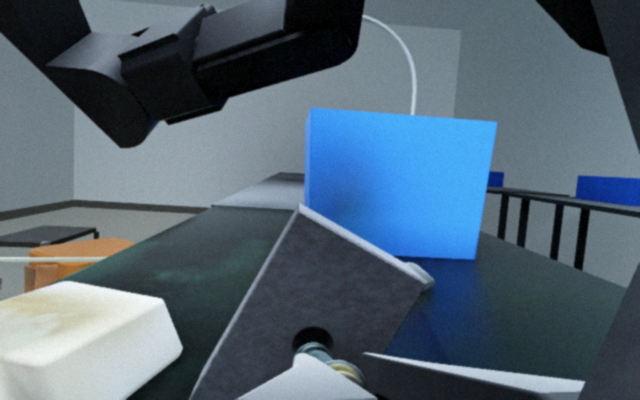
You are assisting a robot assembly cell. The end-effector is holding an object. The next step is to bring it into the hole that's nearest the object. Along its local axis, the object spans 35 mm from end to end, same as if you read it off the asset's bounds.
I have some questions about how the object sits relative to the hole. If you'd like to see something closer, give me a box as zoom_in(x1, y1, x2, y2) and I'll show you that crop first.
zoom_in(240, 280, 350, 390)
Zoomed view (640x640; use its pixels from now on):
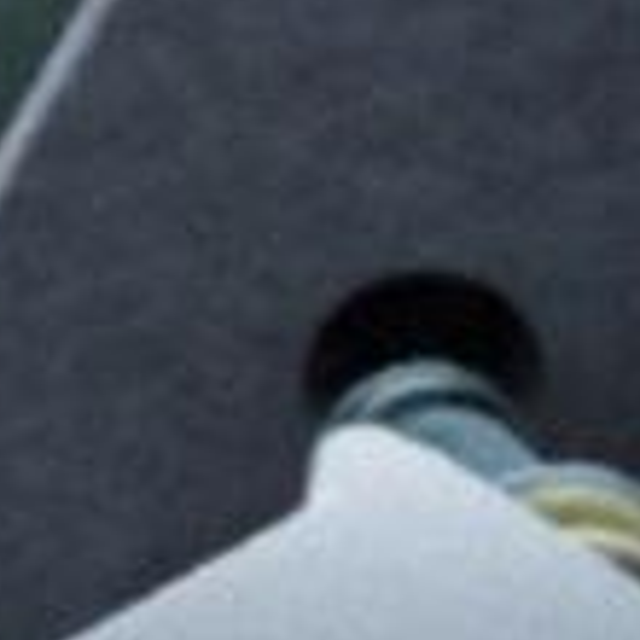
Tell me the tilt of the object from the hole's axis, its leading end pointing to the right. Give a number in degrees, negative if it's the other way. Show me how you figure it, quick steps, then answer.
Leading end at (420, 480)
10 mm back along its center line: (454, 537)
If it were straight, that would be at (425, 567)
The difference has a component of 30.5 px to the right
At about 17.38 px/mm, that's 30.5 / 17.38 = 1.8 mm
Its tail end leans asin(1.8 / 10) = 10° that way, so its leading end points to the left
Answer: -10
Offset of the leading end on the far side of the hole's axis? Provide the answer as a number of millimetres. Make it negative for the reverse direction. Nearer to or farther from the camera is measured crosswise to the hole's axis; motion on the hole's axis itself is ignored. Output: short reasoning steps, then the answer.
Leading end at (420, 480), hole at (424, 392)
Gap along the axis ≈ 6.6 mm
Pushed straight in, it lands at (416, 429)
Its miss has a component of 36.3 px further from the camera
Scale that way ≈ 14.84 px/mm
Offset = 36.3 / 14.84 = 2.4 mm
Answer: 2.4
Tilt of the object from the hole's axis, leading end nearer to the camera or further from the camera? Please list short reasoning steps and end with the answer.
Leading end at (420, 480)
10 mm back along its center line: (454, 537)
If it were straight, that would be at (425, 567)
The difference has a component of 25.0 px nearer to the camera
At about 16.55 px/mm, that's 25.0 / 16.55 = 1.5 mm
Its tail end leans asin(1.5 / 10) = 9° that way, so its leading end points further from the camera
Answer: Further
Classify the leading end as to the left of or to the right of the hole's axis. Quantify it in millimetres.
0.7 mm left
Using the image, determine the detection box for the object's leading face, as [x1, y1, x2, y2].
[305, 361, 532, 600]
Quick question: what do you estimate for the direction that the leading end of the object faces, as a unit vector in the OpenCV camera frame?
[-0.22, 0.07, 0.97]
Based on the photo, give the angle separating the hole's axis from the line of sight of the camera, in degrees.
26
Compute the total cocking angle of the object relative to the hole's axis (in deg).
13
